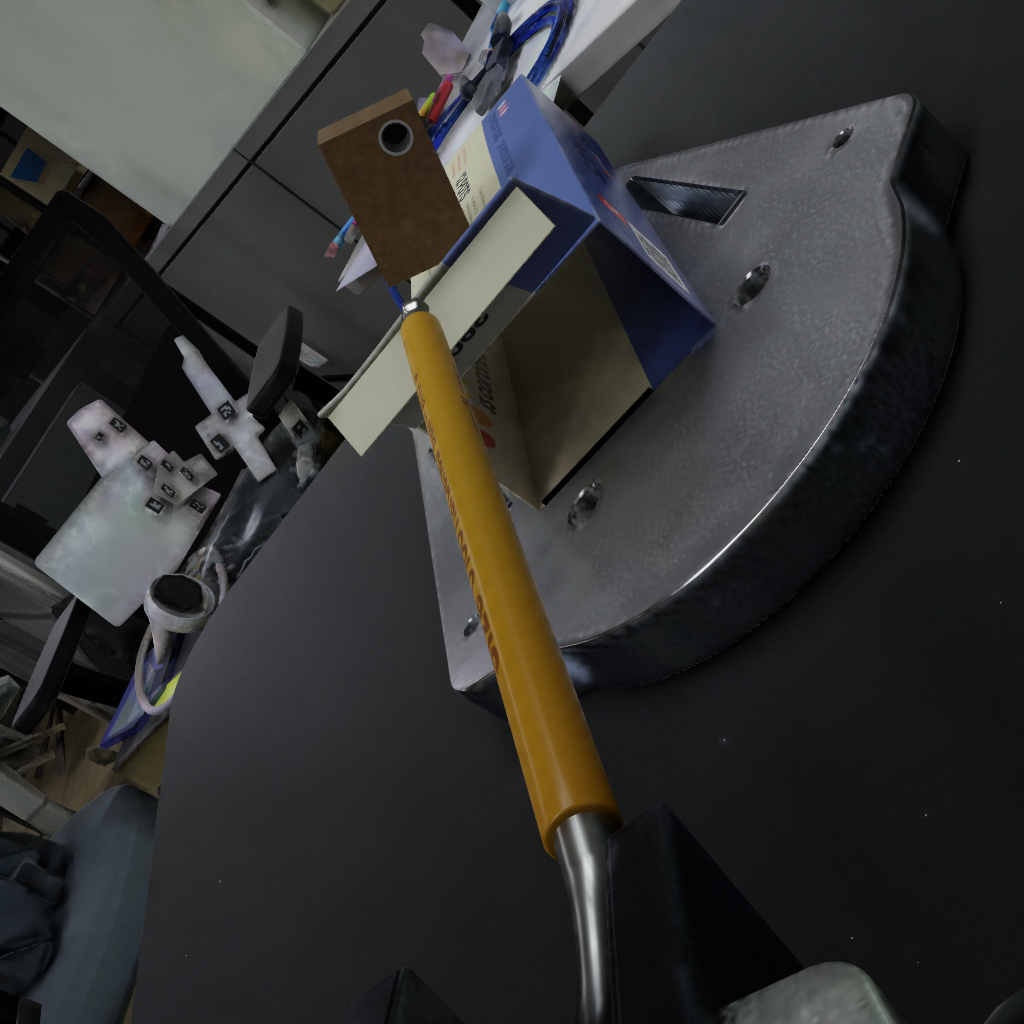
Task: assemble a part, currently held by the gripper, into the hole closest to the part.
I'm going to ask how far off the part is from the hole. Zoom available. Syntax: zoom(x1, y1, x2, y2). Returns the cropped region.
zoom(230, 30, 600, 400)
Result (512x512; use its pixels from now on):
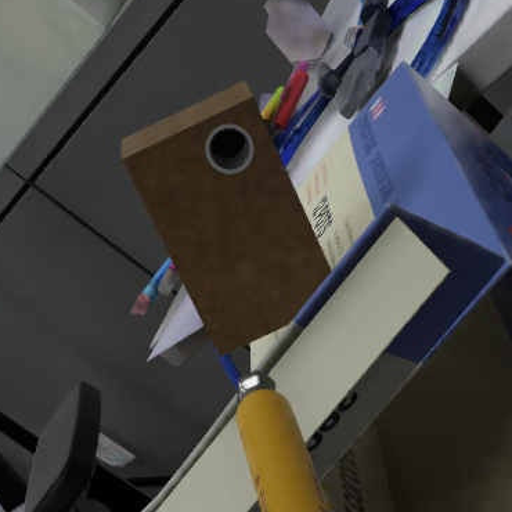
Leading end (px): x=254, y=385
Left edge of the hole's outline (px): x=209, y=149
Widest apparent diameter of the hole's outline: 41 px
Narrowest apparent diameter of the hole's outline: 39 px
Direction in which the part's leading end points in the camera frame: [-0.18, -0.49, 0.85]

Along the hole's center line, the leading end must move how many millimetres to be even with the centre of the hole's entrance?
Hard to tell from nearly end-on: about 137 to 176 mm. A side view would help.
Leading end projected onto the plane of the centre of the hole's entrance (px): x=209, y=197
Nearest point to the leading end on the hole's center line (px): x=287, y=313

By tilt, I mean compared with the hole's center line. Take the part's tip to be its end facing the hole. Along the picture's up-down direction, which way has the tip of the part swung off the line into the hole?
Upward

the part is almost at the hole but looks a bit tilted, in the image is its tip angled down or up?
its tip is angled up.

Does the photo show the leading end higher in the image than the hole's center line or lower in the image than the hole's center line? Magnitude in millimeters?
10 mm lower

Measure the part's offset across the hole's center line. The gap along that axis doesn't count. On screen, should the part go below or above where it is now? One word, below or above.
above
